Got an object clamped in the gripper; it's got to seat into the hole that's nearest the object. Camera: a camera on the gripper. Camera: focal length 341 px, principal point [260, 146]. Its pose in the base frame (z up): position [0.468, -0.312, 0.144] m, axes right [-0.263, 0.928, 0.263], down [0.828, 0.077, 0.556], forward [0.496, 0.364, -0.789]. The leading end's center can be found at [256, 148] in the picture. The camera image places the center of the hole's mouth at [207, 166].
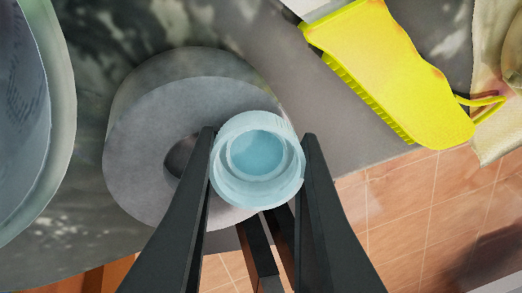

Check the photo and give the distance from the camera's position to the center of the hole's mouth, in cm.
13.1 cm

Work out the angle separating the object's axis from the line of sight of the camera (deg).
25 degrees

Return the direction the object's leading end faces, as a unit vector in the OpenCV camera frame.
[-0.03, -0.42, 0.91]

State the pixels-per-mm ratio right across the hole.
2.7

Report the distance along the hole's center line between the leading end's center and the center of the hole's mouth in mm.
5.8 mm

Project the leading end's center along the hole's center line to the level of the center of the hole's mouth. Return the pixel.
[252, 140]

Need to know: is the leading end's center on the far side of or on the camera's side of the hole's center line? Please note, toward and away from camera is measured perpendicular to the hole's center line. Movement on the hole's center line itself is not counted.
camera's side

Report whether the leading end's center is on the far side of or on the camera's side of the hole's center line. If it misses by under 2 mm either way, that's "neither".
camera's side

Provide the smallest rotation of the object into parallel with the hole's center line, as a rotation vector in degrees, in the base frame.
[-16, 6, 0]

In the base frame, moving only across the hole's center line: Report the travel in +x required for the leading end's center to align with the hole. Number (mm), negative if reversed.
13.6

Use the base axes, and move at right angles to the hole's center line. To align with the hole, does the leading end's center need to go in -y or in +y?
-y

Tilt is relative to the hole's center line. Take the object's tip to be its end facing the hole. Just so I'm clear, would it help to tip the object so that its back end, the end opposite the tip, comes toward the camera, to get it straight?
No

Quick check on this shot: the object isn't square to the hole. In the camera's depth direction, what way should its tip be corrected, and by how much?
Toward the camera, 13°

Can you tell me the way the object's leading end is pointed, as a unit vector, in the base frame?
[0.11, 0.27, -0.96]

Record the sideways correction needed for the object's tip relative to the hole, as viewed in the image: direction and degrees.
Left, 11°

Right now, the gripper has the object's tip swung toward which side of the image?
Right
